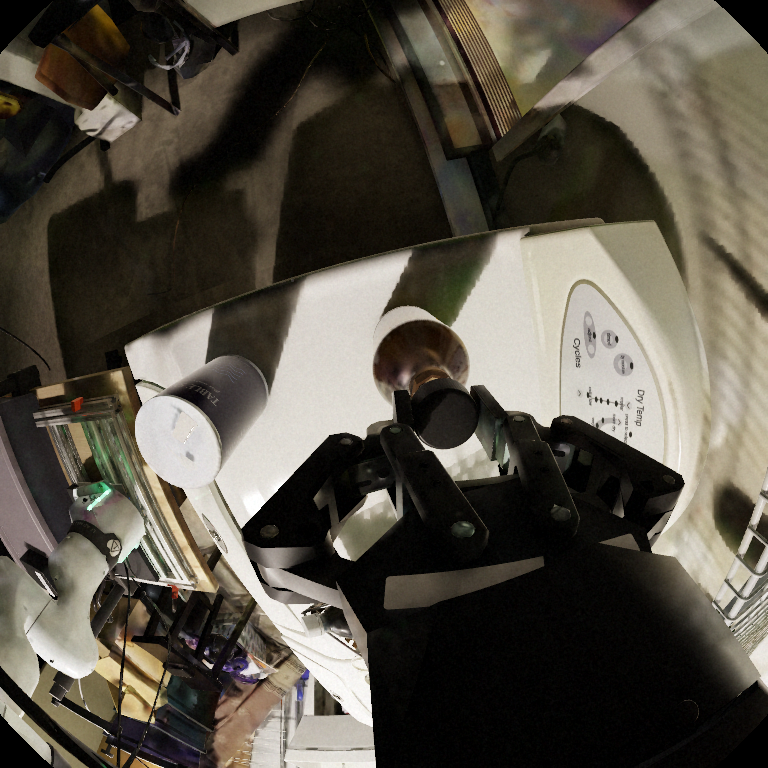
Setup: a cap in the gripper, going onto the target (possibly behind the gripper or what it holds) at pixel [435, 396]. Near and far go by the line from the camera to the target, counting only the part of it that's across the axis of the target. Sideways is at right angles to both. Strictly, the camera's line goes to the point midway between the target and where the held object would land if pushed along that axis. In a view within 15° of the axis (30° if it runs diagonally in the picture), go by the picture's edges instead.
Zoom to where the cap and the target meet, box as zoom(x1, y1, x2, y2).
zoom(380, 340, 490, 450)
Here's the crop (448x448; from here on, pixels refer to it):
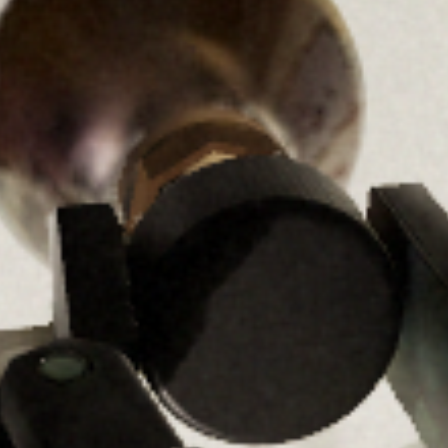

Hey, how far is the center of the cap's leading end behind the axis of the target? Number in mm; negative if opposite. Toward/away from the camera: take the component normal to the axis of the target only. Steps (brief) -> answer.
Leading end at (249, 277), target at (226, 231)
Gap along the axis ≈ 22.5 mm
Pushed straight on, it lands at (219, 215)
Its miss has a component of 17.3 px toward the viewer
Scale that way ≈ 6.92 px/mm
Offset = 17.3 / 6.92 = 2.5 mm
So: -2.5

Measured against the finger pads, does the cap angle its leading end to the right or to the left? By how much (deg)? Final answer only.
0°
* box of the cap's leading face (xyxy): [120, 154, 374, 391]
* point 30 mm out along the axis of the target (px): (268, 319)
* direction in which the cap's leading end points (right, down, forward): [-0.03, -0.33, 0.94]
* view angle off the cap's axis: 26°
